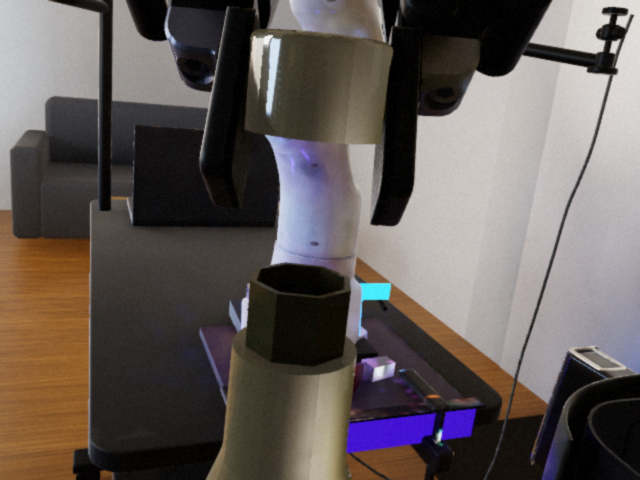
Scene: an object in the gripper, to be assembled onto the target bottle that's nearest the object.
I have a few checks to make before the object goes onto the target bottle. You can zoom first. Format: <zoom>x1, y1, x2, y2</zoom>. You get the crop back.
<zoom>120, 0, 490, 370</zoom>
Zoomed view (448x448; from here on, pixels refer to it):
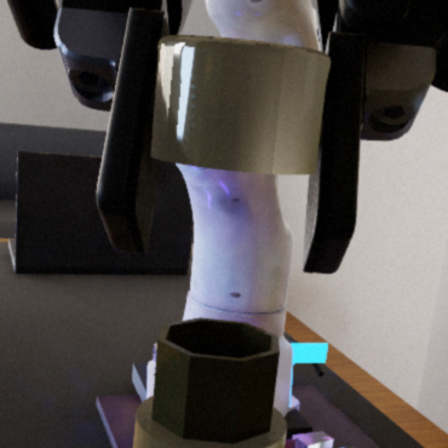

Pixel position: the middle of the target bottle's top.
(219, 337)

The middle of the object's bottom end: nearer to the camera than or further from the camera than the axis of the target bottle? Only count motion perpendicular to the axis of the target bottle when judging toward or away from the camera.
Nearer

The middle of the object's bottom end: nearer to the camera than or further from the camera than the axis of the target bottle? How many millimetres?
Nearer, 5.0 mm

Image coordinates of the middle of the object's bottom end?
(234, 162)

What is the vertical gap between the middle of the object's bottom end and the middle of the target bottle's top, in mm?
34.9 mm

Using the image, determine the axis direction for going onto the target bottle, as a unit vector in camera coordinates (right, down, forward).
[-0.10, 0.96, 0.26]

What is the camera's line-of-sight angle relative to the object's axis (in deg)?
85°

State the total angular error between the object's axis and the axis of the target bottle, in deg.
0°
